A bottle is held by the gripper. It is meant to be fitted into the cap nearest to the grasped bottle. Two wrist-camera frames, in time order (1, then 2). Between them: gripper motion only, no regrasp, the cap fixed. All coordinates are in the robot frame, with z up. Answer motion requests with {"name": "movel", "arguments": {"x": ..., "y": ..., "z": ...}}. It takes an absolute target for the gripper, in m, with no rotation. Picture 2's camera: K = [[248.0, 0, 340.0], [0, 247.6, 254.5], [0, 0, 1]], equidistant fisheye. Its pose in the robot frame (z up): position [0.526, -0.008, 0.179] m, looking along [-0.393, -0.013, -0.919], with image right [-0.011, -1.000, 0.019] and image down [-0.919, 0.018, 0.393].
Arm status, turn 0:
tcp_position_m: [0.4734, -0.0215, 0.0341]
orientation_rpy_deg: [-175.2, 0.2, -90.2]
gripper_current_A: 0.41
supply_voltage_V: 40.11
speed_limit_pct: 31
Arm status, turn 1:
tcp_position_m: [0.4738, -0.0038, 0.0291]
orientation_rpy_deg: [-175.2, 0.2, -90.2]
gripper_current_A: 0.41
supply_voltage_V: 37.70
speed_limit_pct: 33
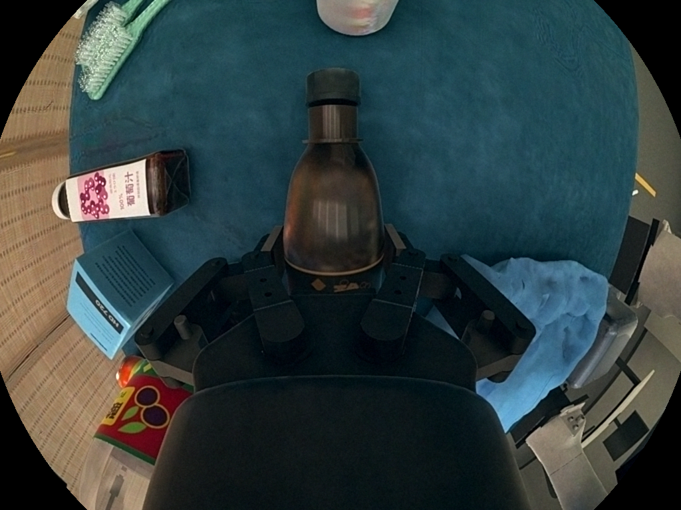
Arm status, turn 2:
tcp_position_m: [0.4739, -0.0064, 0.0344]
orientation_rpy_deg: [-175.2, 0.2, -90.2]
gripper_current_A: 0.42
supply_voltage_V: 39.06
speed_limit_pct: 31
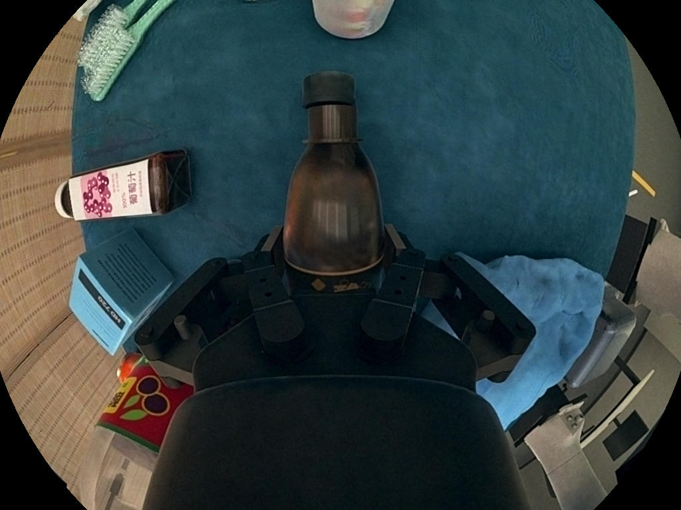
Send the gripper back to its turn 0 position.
{"name": "movel", "arguments": {"x": 0.4734, "y": -0.0215, "z": 0.0341}}

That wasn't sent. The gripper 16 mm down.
{"name": "movel", "arguments": {"x": 0.4739, "y": -0.0064, "z": 0.0184}}
